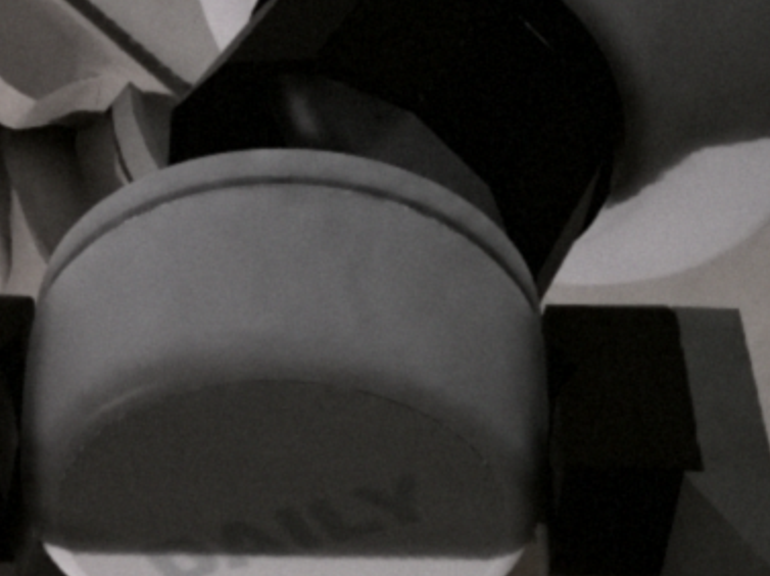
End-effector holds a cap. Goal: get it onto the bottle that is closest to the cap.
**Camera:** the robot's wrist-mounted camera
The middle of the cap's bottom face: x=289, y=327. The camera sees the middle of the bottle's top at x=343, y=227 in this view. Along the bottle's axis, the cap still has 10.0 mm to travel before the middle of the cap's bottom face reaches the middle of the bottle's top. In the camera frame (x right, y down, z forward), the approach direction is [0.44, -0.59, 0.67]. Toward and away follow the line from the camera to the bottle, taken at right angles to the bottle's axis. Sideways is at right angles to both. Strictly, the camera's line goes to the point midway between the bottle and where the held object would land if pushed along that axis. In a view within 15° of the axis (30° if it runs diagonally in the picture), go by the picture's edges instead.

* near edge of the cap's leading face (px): x=385, y=158
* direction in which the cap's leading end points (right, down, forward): [0.01, -0.68, 0.74]
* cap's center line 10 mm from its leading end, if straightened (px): x=229, y=415
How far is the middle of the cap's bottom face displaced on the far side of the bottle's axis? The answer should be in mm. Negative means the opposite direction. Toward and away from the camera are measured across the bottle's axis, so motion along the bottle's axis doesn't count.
2.2
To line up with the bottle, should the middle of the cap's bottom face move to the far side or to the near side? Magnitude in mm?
2.2 mm to the near side
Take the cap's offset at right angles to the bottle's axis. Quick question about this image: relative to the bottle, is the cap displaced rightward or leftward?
It's displaced rightward.
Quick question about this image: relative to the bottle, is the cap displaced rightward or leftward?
It's displaced rightward.
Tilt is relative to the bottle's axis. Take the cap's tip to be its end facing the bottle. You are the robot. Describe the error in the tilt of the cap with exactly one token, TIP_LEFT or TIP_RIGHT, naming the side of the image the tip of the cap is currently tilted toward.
TIP_LEFT
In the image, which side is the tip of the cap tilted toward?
Left
